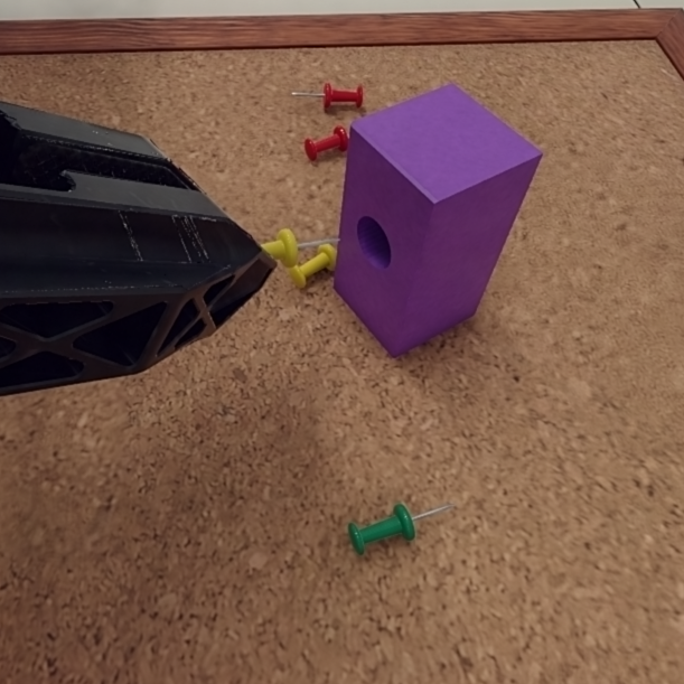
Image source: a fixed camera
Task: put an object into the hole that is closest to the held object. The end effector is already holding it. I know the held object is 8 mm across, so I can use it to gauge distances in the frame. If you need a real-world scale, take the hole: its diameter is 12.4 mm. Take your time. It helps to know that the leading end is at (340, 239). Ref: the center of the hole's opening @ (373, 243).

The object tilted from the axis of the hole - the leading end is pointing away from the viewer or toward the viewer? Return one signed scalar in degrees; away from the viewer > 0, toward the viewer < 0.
0
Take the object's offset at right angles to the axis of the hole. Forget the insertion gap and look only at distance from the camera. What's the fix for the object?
Move it away from the camera.
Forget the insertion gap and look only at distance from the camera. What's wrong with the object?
Too close to the camera.
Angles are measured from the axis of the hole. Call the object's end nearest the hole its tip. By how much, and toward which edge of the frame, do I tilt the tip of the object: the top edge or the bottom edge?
13° toward the top edge
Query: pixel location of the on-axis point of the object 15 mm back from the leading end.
(274, 251)
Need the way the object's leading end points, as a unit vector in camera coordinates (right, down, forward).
[0.92, -0.23, 0.32]
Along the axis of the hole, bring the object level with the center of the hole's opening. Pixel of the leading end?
(373, 224)
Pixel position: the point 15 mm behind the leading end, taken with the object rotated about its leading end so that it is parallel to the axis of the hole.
(279, 267)
